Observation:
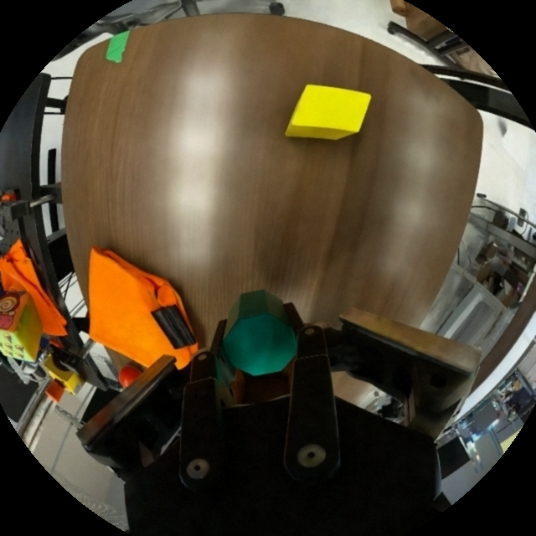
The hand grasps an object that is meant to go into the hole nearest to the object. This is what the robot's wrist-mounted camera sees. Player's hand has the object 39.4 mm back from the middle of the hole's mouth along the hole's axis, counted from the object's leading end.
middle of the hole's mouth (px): [262, 387]
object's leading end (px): [265, 354]
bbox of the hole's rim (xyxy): [233, 362, 291, 413]
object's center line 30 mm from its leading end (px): [255, 313]
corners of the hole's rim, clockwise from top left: [238, 367], [287, 362], [291, 410], [233, 413]
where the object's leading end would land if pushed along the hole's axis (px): [274, 384]
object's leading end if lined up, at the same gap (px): [250, 358]

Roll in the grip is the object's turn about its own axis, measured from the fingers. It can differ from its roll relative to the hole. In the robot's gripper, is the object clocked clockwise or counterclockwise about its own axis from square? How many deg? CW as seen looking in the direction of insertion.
counterclockwise, 1 deg

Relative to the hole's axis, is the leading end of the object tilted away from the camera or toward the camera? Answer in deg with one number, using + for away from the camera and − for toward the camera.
-14

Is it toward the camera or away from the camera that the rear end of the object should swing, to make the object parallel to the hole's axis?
toward

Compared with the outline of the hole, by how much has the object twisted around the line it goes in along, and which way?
Anticlockwise, 8°.

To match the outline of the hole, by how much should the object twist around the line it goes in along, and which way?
Clockwise, 8°.
